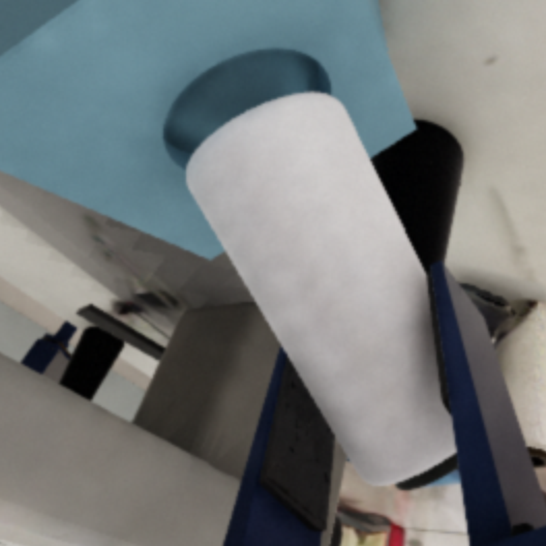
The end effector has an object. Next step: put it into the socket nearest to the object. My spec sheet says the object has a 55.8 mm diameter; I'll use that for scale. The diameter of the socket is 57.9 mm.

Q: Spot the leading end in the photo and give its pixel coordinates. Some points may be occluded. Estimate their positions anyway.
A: (262, 139)

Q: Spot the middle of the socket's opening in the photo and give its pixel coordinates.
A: (252, 120)

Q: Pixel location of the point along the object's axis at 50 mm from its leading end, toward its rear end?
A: (335, 274)

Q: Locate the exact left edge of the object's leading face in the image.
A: (189, 177)

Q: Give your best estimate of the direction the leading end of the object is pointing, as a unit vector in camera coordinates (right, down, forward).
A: [-0.48, -0.87, 0.13]

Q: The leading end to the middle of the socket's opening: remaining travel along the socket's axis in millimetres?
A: 8.4 mm

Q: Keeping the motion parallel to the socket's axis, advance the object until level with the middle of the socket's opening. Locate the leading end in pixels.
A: (252, 120)

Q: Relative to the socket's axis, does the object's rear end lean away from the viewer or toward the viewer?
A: Away

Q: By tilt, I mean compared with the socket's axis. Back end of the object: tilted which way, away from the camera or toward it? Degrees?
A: Away from the camera, 13.3°

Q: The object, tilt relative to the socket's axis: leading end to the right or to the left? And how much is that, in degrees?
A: Left, 0.3°
